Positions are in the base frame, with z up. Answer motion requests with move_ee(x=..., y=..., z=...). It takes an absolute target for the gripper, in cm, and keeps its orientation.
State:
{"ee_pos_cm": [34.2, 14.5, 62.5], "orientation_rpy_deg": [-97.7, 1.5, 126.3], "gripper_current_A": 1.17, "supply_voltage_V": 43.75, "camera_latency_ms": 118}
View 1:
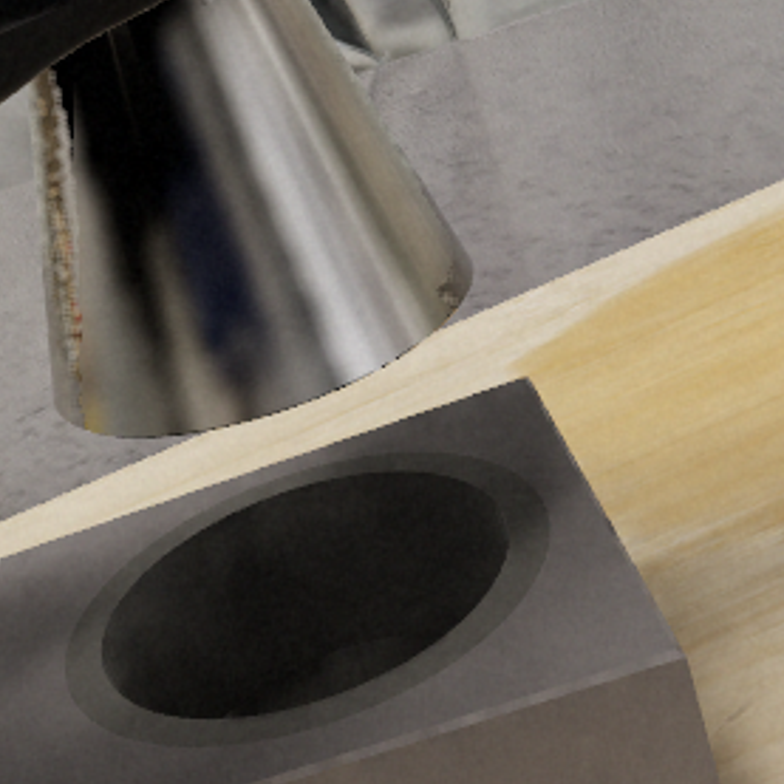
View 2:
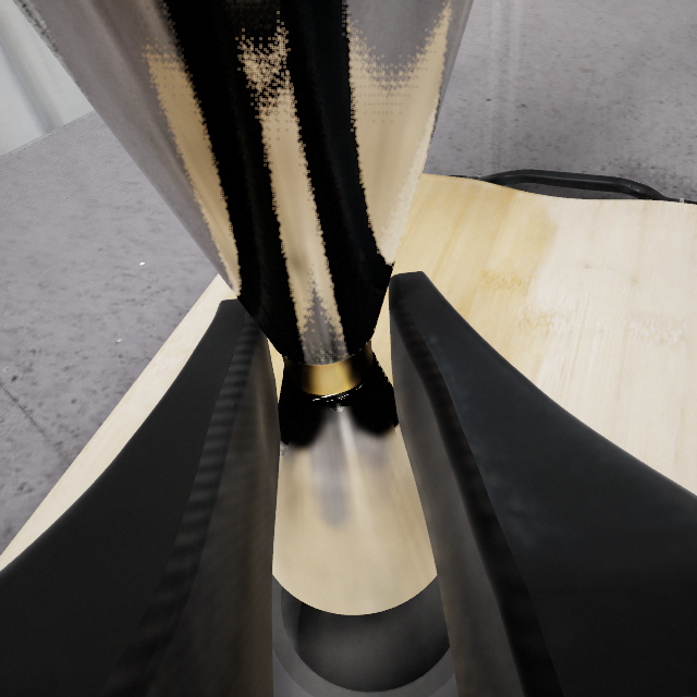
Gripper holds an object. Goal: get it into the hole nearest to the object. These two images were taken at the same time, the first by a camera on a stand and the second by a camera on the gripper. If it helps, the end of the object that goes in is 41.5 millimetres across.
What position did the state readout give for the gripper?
[34.2, 14.5, 62.5]
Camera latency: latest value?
118 ms
